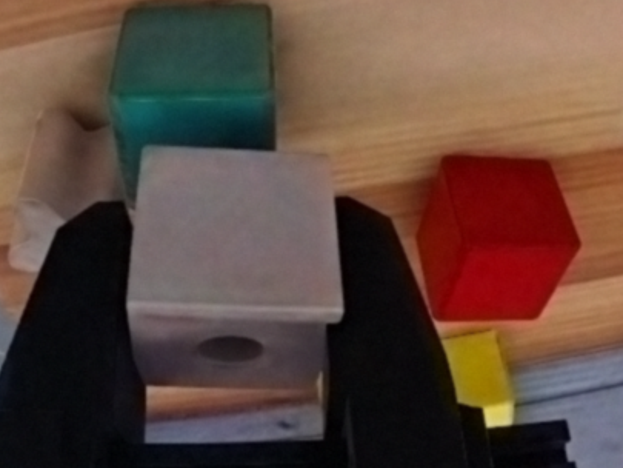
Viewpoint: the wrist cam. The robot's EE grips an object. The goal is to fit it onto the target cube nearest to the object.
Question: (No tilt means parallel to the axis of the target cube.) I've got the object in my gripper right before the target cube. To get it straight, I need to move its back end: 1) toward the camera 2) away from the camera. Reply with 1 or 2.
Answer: 1
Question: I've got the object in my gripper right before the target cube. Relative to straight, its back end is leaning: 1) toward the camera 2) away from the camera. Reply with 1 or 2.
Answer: 2
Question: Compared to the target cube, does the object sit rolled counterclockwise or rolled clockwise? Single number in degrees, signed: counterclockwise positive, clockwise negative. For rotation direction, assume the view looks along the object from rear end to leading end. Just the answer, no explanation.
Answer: -6
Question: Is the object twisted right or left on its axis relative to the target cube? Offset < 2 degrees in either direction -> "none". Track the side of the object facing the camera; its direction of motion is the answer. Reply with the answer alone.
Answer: Right
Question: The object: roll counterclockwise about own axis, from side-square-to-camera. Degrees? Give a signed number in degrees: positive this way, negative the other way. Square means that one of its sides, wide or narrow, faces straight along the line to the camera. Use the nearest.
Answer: -3
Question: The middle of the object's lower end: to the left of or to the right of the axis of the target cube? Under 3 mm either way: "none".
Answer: Right
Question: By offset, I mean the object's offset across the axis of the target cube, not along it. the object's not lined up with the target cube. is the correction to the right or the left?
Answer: to the left
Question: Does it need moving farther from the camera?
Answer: No.
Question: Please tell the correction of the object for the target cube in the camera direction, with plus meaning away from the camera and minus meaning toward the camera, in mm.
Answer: -0.6 mm
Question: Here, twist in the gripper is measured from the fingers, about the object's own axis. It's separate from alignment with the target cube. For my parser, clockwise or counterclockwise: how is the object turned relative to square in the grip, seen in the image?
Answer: clockwise
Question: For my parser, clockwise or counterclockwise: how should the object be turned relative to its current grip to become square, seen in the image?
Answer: counterclockwise
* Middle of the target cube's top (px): (195, 158)
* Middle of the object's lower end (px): (231, 201)
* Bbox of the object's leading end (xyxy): [141, 141, 331, 249]
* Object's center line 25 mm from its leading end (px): (230, 331)
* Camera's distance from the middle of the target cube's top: 13.7 cm
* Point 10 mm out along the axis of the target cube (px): (193, 199)
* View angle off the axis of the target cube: 44 degrees
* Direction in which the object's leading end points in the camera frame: [-0.05, -0.80, 0.60]
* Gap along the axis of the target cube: 9.6 mm
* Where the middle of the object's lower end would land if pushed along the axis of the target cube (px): (231, 161)
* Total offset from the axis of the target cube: 6.7 mm
